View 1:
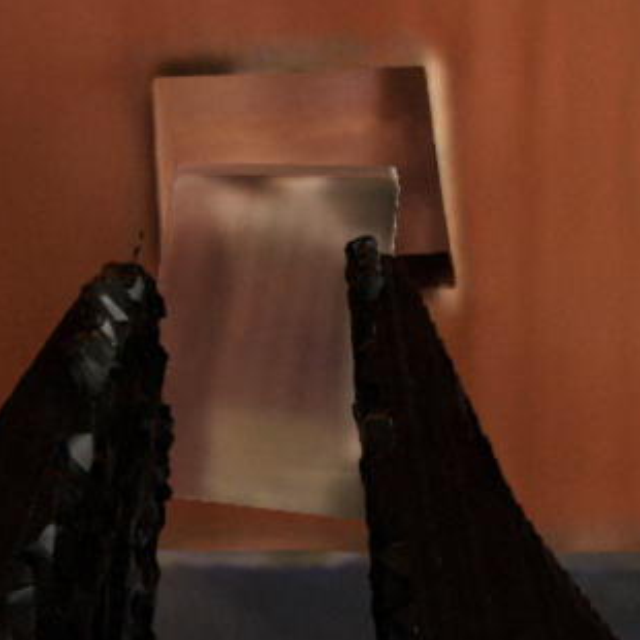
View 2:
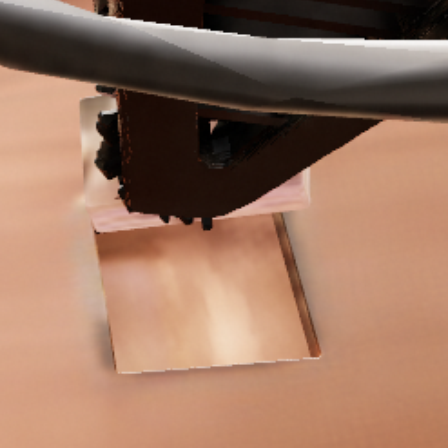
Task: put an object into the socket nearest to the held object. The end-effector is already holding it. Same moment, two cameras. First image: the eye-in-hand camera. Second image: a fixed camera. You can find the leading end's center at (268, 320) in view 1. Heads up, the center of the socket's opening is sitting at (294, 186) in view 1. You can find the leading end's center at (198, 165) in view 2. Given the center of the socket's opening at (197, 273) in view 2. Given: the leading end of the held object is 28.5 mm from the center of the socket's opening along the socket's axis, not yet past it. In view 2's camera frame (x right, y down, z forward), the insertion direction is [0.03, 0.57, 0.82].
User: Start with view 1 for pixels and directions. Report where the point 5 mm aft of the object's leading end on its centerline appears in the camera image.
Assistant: (264, 339)
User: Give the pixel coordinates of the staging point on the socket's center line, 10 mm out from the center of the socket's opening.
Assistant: (287, 225)
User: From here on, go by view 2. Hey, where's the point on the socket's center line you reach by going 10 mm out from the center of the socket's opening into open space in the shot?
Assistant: (196, 237)
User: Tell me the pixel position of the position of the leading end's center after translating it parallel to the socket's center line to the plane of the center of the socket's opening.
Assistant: (201, 274)
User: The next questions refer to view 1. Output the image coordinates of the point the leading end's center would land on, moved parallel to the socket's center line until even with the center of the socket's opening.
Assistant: (293, 191)
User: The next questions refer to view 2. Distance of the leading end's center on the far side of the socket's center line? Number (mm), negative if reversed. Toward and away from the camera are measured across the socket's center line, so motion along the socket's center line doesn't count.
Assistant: 0
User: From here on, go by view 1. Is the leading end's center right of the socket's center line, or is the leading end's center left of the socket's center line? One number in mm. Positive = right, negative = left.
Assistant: 0
